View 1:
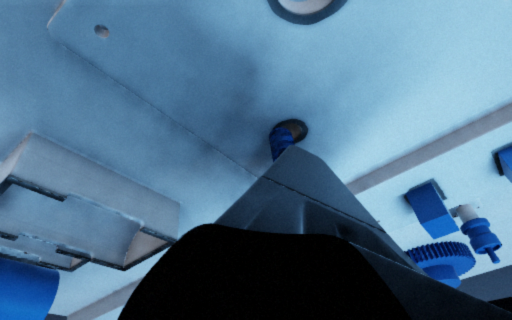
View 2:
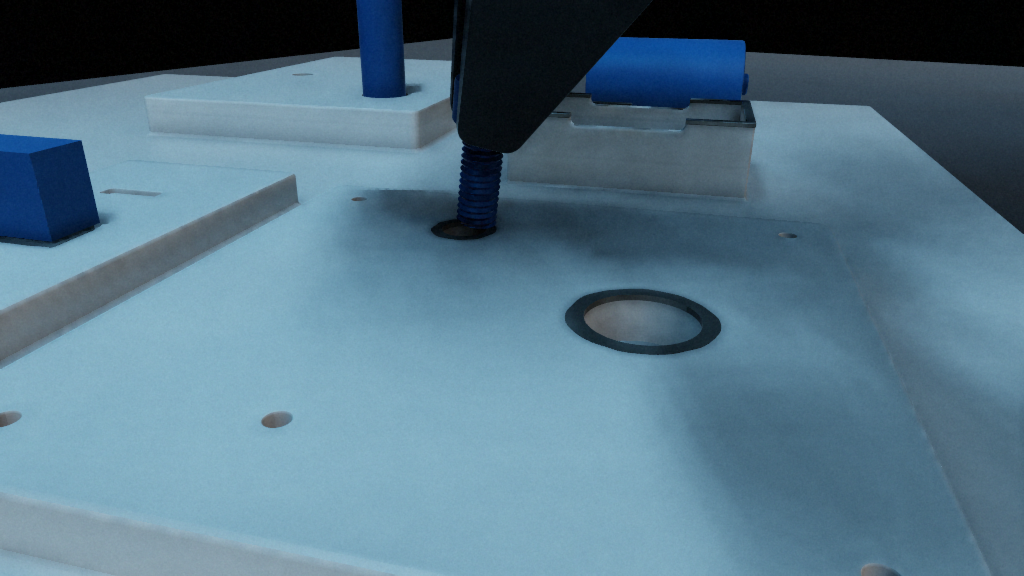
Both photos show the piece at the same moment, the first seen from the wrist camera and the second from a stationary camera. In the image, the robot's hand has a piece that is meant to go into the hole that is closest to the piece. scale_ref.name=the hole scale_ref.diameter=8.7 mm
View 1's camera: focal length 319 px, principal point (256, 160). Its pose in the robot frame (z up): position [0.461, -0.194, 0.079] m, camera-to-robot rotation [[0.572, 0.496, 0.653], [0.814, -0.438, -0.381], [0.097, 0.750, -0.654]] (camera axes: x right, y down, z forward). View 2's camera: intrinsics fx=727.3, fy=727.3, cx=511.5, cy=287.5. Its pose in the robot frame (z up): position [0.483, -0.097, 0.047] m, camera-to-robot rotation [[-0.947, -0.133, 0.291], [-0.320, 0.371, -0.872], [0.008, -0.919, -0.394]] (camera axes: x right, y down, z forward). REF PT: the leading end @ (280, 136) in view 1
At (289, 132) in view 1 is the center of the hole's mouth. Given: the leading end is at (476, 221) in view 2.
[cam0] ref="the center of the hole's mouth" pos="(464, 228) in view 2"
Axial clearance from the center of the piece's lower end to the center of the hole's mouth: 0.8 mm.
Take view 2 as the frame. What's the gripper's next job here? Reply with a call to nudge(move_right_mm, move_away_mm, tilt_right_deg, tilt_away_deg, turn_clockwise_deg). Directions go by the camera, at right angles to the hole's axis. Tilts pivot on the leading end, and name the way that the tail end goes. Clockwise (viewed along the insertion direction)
nudge(-2.4, -2.3, -5, 6, 0)
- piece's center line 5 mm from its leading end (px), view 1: (282, 145)
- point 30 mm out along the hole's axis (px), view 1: (306, 206)
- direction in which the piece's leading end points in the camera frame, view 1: [-0.07, -0.65, 0.75]
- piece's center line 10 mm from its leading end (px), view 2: (480, 173)
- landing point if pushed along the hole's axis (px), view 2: (476, 225)
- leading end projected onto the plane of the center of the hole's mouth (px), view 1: (280, 134)

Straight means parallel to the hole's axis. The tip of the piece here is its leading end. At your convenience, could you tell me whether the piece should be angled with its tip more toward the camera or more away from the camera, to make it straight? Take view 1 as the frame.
Toward
